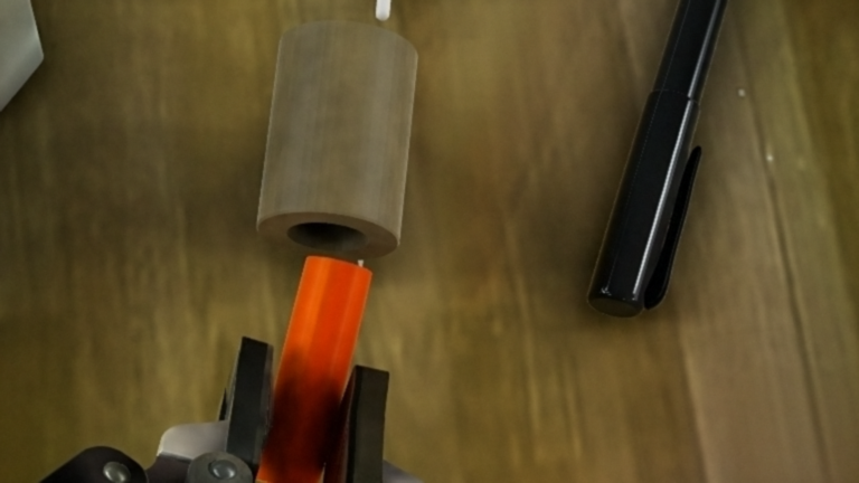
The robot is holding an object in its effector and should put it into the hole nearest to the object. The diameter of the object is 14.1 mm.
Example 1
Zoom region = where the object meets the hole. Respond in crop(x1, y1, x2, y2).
crop(180, 83, 580, 483)
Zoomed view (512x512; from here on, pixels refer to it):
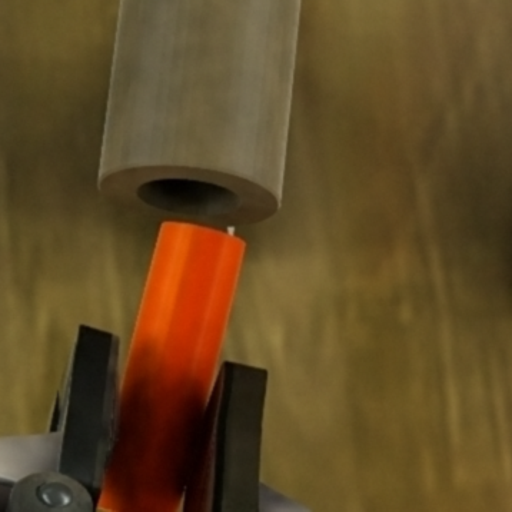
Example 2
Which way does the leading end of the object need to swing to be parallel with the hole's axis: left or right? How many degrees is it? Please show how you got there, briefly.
Leading end at (203, 232)
30 mm back along its center line: (159, 413)
If it were straight, that would be at (184, 411)
The difference has a component of 24.4 px left
At about 6.3 px/mm, that's 24.4 / 6.3 = 3.9 mm
Its rear end leans asin(3.9 / 30) = 7° that way, so its leading end points right
Answer: left, 7°
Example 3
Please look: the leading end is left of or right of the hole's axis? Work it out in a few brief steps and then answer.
Leading end at (203, 232), hole at (188, 197)
Gap along the axis ≈ 5.1 mm
Pushed straight in, it lands at (207, 203)
Its miss has a component of 18.8 px right
Scale that way ≈ 6.17 px/mm
Offset = 18.8 / 6.17 = 3.0 mm
Answer: right
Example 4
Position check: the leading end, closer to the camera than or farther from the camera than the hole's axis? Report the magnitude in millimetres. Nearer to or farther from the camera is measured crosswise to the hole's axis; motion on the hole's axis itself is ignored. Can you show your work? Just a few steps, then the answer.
Leading end at (203, 232), hole at (188, 197)
Gap along the axis ≈ 5.1 mm
Pushed straight in, it lands at (207, 203)
Its miss has a component of 3.7 px farther from the camera
Scale that way ≈ 2.03 px/mm
Offset = 3.7 / 2.03 = 1.8 mm
Answer: farther, 1.8 mm
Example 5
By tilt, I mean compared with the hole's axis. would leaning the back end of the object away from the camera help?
no
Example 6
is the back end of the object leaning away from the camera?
yes
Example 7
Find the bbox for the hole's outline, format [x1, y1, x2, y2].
[136, 178, 241, 215]
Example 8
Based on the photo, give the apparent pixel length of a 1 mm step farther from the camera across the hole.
2.0
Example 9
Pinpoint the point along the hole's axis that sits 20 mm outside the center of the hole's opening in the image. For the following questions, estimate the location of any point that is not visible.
(175, 315)
